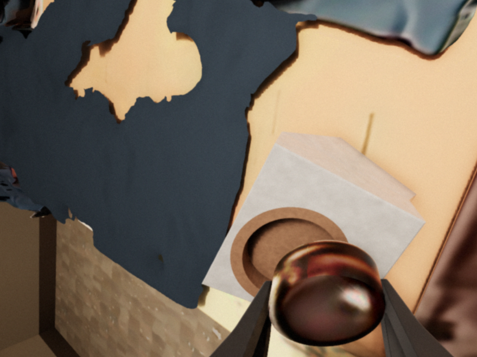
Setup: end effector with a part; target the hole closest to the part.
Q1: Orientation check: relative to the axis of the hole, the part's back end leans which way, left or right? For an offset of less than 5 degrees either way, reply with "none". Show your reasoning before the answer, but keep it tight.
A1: Leading end at (326, 278)
20 mm back along its center line: (327, 314)
If it were straight, that would be at (328, 309)
The difference has a component of 0.5 px left
At about 2.22 px/mm, that's 0.5 / 2.22 = 0.2 mm
Its back end leans asin(0.2 / 20) = 1° that way, so its leading end points right
So: none

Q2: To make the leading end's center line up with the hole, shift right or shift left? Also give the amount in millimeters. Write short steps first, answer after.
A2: Leading end at (326, 278), hole at (291, 260)
Gap along the axis ≈ 16.3 mm
Pushed straight in, it lands at (325, 258)
Its miss has a component of 33.6 px right
Scale that way ≈ 1.76 px/mm
Offset = 33.6 / 1.76 = 19.1 mm
So: 19.1 mm left

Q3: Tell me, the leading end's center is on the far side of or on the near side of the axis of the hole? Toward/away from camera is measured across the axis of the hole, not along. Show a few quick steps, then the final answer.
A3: Leading end at (326, 278), hole at (291, 260)
Gap along the axis ≈ 16.3 mm
Pushed straight in, it lands at (325, 258)
Its miss has a component of 2.2 px to the near side
Scale that way ≈ 1.47 px/mm
Offset = 2.2 / 1.47 = 1.5 mm
So: Near side

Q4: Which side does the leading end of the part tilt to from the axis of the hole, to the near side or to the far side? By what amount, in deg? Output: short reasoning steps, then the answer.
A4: Leading end at (326, 278)
20 mm back along its center line: (327, 314)
If it were straight, that would be at (328, 309)
The difference has a component of 6.1 px to the far side
At about 1.72 px/mm, that's 6.1 / 1.72 = 3.5 mm
Its back end leans asin(3.5 / 20) = 10° that way, so its leading end points to the near side
So: 10 degrees to the near side

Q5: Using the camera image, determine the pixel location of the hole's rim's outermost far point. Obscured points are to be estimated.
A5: (291, 298)

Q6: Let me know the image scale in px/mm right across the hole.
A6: 1.8

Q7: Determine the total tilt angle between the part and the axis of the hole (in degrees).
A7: 10
